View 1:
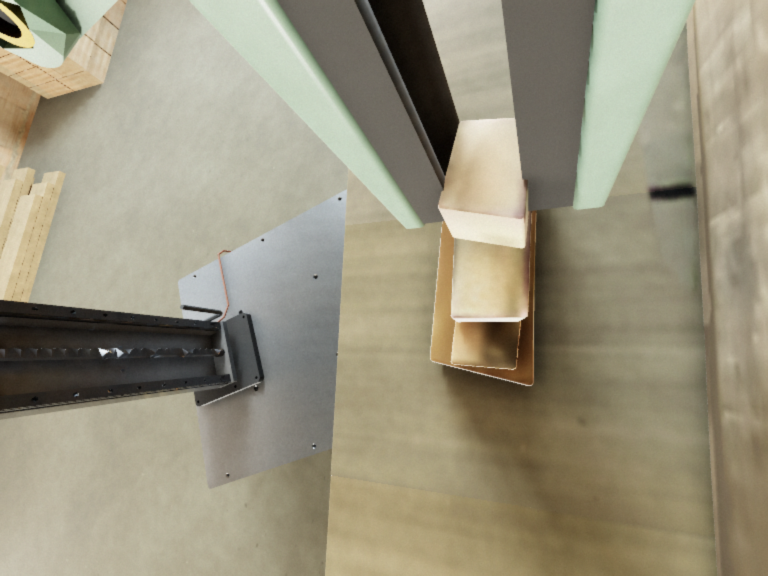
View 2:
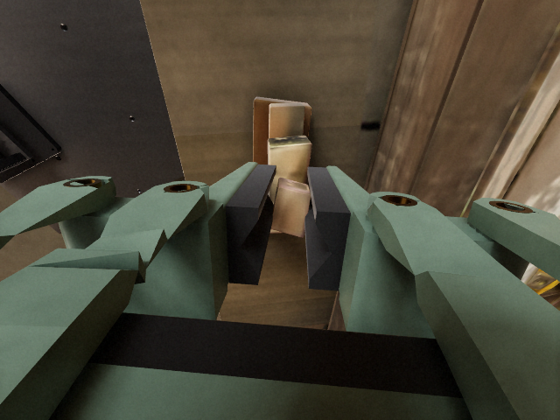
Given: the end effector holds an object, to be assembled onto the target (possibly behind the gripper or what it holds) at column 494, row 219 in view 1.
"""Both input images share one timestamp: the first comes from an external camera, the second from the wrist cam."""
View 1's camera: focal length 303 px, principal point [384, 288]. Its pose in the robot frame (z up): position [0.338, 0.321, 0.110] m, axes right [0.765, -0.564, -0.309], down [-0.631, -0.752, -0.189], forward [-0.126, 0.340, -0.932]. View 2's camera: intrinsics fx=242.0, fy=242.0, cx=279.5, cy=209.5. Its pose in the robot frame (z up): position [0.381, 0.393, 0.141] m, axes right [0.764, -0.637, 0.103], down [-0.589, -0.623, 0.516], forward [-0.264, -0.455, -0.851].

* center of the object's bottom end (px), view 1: [495, 202]
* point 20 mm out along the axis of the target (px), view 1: [498, 173]
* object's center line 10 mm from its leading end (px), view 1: [487, 172]
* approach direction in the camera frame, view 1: [0.31, 0.19, 0.93]
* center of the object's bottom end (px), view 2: [291, 201]
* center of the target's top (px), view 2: [288, 193]
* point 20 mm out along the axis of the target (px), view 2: [295, 215]
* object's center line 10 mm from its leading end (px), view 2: [290, 210]
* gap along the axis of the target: 8.7 mm
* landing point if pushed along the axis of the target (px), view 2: [288, 193]
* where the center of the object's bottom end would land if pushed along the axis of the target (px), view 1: [494, 219]
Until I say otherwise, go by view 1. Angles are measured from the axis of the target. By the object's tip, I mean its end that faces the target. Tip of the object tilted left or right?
Right
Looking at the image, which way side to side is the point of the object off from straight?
Right
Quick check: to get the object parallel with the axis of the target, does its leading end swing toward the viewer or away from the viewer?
away
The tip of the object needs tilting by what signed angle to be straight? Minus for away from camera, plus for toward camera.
-7°
